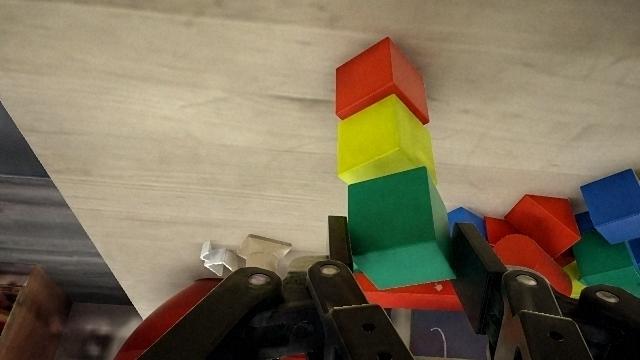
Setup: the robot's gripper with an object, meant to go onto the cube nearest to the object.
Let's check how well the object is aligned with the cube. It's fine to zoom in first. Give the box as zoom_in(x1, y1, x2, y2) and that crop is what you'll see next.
zoom_in(290, 40, 550, 300)
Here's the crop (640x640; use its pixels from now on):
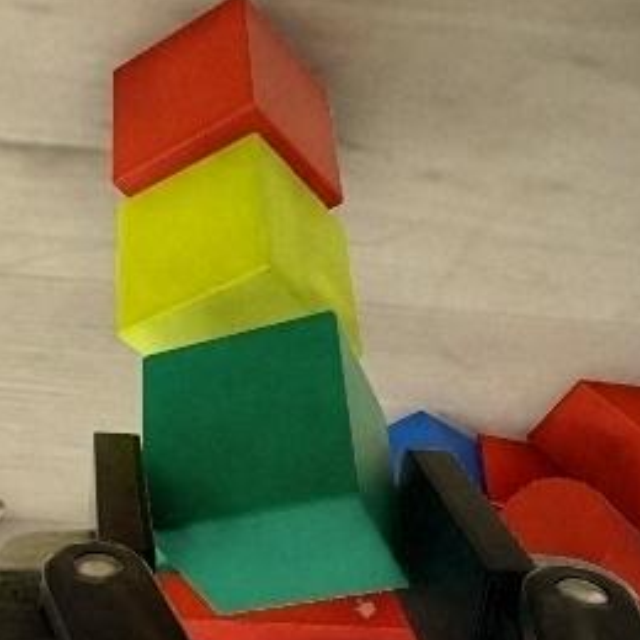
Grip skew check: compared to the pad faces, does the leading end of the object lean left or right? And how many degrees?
left, 0.1°
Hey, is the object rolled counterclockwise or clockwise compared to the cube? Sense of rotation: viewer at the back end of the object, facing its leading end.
clockwise
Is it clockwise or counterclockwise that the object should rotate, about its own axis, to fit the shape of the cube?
counterclockwise
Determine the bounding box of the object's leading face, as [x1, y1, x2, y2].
[140, 306, 385, 449]
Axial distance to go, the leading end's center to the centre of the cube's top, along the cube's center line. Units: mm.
11.5 mm
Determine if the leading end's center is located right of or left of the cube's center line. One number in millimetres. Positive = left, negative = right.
-3.4
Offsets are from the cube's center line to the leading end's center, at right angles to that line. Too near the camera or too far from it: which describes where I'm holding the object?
Too near the camera.
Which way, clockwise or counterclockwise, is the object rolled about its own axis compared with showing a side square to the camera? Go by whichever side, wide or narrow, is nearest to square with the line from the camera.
counterclockwise
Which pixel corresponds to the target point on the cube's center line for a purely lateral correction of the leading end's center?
(245, 408)
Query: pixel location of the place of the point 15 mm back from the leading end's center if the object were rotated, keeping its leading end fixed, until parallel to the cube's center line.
(273, 471)
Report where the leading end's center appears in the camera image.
(266, 384)
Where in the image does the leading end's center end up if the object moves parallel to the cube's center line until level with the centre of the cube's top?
(261, 323)
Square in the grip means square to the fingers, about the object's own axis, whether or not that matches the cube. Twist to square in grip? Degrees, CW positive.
+28.3°
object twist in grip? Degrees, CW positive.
-28.3°
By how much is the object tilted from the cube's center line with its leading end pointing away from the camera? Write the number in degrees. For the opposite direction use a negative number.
0.5
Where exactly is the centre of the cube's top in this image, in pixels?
(241, 348)
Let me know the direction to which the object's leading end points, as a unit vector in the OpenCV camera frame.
[0.03, -0.81, 0.59]
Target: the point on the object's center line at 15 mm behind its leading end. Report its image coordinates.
(273, 471)
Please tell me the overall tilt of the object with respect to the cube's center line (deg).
0.5°
